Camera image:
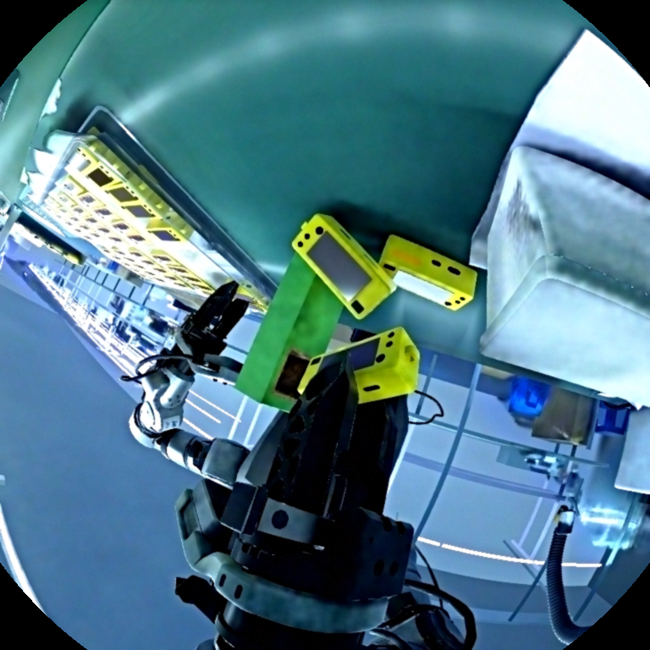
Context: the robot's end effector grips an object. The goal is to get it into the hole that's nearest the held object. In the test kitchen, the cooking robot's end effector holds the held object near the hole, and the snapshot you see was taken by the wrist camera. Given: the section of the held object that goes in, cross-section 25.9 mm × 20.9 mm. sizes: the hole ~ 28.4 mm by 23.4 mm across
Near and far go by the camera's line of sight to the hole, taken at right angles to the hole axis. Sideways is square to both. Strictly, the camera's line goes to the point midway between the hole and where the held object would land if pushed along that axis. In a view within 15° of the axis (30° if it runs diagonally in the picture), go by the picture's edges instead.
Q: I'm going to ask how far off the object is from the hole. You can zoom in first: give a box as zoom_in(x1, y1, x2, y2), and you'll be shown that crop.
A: zoom_in(150, 270, 400, 520)
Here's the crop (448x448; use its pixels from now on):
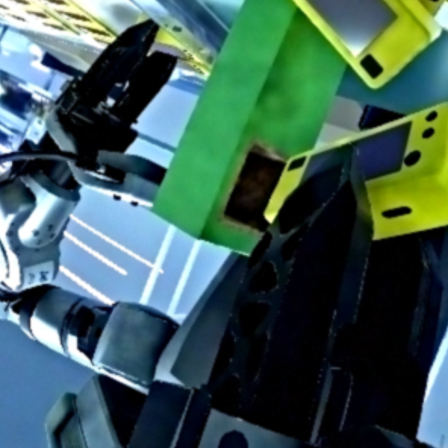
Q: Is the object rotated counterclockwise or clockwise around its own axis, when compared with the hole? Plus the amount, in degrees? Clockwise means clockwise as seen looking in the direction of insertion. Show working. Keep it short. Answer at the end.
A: Across its leading end, its midline runs from (274, 185) to (313, 223)
Matched to the hole, that would run from (271, 196) to (315, 213)
So it's rolled about 22° clockwise
So: 22° clockwise
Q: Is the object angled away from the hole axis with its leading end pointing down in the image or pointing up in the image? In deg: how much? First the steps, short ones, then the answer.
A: Leading end at (294, 205)
50 mm back along its center line: (429, 168)
If it were straight, that would be at (426, 250)
The difference has a component of 79.6 px up in the image
At about 3.81 px/mm, that's 79.6 / 3.81 = 20.9 mm
Its rear end leans asin(20.9 / 50) = 25° that way, so its leading end points down in the image
So: 25° down
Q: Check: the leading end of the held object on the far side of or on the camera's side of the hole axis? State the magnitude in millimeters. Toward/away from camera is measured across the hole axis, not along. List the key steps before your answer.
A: Leading end at (294, 205), hole at (259, 190)
Gap along the axis ≈ 23.1 mm
Pushed straight in, it lands at (249, 188)
Its miss has a component of 9.9 px towards the camera
Scale that way ≈ 2.06 px/mm
Offset = 9.9 / 2.06 = 4.8 mm
So: 4.8 mm to the camera's side
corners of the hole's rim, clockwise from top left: (252, 142), (294, 165), (266, 234), (221, 217)
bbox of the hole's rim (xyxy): [221, 142, 294, 234]
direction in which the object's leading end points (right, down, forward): [-0.74, 0.32, 0.60]
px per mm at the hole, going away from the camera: 2.0
